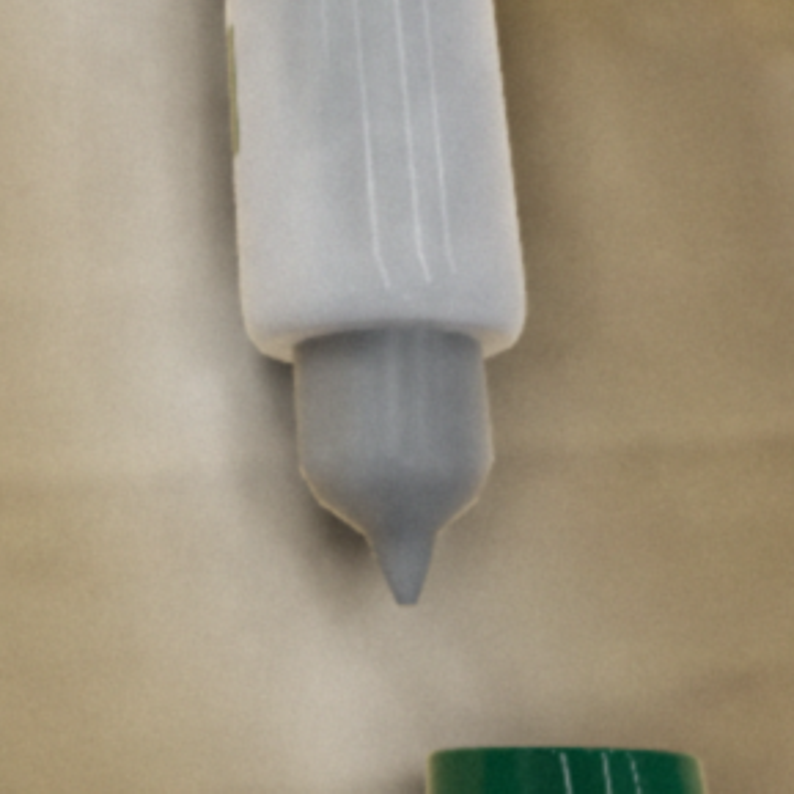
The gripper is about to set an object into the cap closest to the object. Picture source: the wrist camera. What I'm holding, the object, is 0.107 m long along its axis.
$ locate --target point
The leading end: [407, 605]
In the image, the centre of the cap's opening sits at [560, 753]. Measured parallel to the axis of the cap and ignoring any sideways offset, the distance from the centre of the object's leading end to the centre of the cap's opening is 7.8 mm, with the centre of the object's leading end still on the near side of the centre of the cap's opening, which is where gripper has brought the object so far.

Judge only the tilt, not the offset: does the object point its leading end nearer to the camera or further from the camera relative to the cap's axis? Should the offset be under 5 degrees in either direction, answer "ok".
ok

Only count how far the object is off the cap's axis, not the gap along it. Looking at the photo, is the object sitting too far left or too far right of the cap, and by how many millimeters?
Too far left, 7.9 mm

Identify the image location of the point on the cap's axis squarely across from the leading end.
[545, 606]
